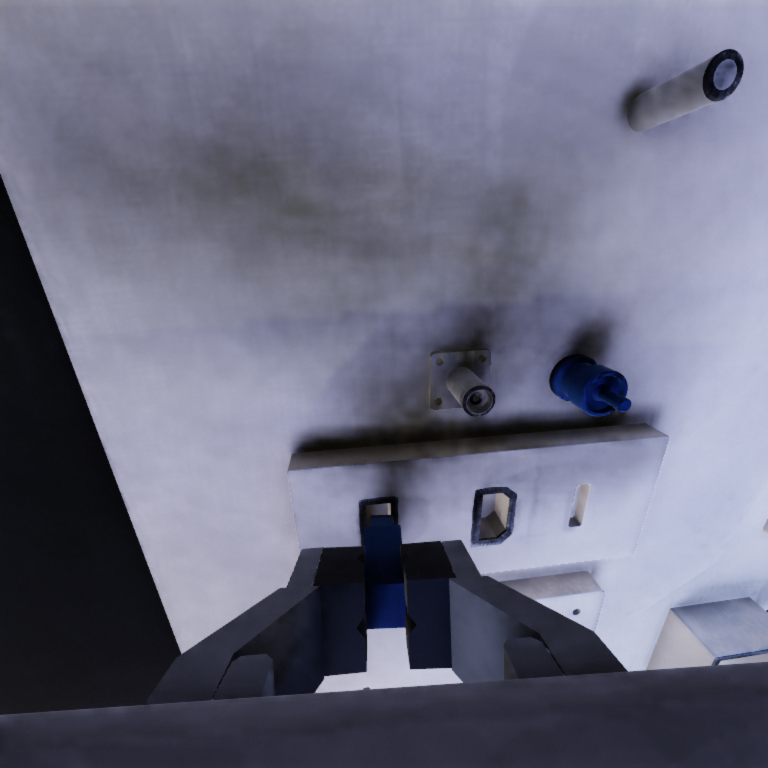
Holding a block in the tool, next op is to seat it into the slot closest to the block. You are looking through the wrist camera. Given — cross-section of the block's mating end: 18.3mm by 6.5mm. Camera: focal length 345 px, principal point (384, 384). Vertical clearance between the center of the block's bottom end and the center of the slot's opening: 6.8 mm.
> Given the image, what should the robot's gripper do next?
Swing the block's back end 2.6° right and 20.4° away from the camera, pivoting on its leading end. Then push it straight in.

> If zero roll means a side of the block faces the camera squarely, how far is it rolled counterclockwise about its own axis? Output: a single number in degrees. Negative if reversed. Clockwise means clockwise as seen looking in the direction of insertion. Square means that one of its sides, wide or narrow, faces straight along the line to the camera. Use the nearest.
-0.9

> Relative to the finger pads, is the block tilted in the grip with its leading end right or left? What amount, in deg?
right, 0.5°

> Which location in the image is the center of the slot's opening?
(379, 529)

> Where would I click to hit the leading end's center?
(382, 546)

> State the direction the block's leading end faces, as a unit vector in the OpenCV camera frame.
[-0.02, -0.02, 1.00]

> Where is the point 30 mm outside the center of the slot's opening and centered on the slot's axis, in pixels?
(392, 627)

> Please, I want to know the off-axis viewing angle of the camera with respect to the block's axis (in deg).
26.3°

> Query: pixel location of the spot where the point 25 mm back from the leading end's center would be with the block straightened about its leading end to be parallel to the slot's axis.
(394, 634)

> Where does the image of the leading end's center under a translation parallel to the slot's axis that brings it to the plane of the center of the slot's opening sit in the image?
(380, 528)

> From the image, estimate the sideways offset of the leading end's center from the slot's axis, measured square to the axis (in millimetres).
0 mm
